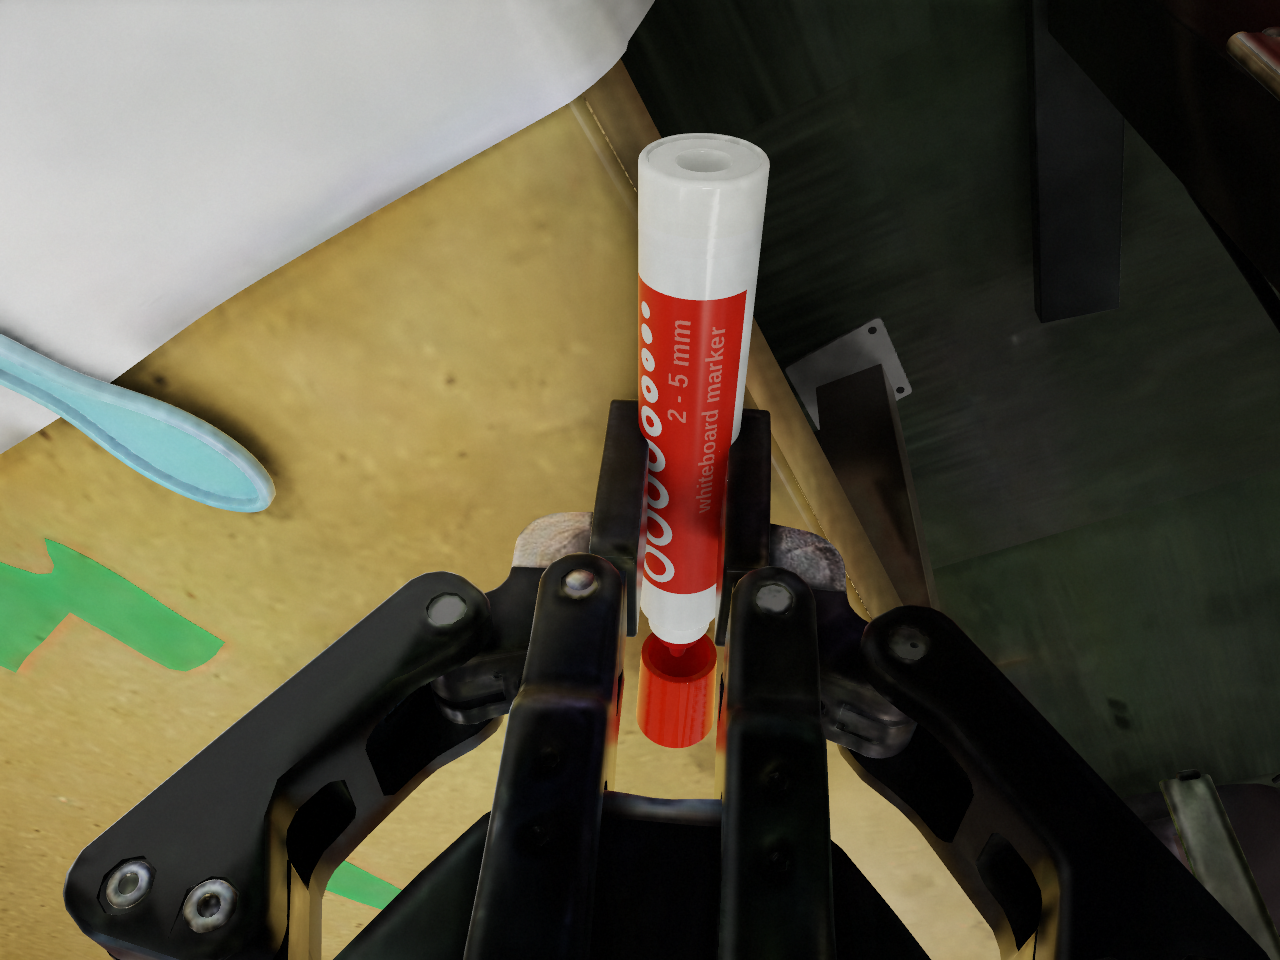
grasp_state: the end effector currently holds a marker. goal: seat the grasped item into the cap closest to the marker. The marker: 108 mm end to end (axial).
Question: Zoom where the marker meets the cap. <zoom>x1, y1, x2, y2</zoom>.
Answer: <zoom>550, 540, 760, 750</zoom>
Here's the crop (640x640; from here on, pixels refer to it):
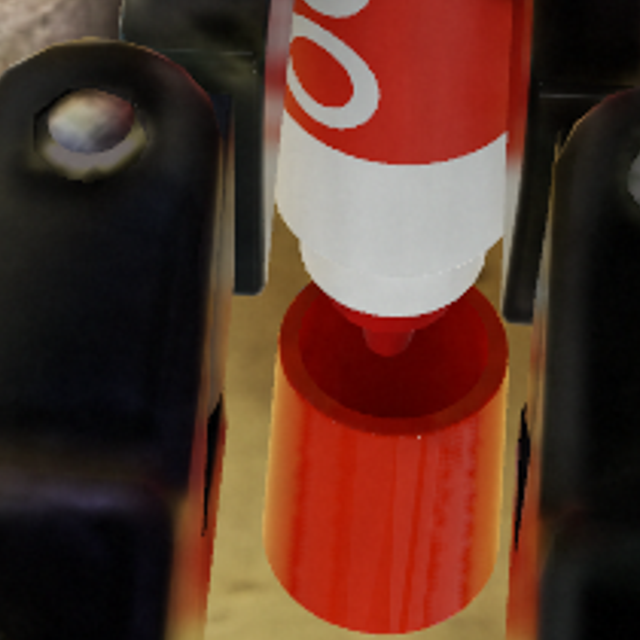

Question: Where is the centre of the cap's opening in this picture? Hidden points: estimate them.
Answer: (393, 342)

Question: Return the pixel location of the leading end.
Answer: (387, 337)

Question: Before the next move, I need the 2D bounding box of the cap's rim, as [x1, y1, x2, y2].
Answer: [298, 269, 488, 419]

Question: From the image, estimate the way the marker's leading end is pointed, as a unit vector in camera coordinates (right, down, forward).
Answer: [-0.01, 0.76, 0.66]

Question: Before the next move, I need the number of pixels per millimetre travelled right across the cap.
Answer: 14.0

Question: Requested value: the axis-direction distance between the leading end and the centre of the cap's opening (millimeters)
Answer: 3 mm

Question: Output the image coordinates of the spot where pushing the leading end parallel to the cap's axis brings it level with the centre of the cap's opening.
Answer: (386, 363)

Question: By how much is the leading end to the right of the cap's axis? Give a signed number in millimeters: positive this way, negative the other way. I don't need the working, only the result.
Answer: 0

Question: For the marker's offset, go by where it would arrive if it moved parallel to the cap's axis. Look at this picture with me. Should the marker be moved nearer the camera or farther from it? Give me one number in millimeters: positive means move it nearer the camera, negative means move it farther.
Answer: -2 mm

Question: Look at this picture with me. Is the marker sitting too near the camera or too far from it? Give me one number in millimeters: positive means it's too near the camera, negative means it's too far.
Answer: +2 mm
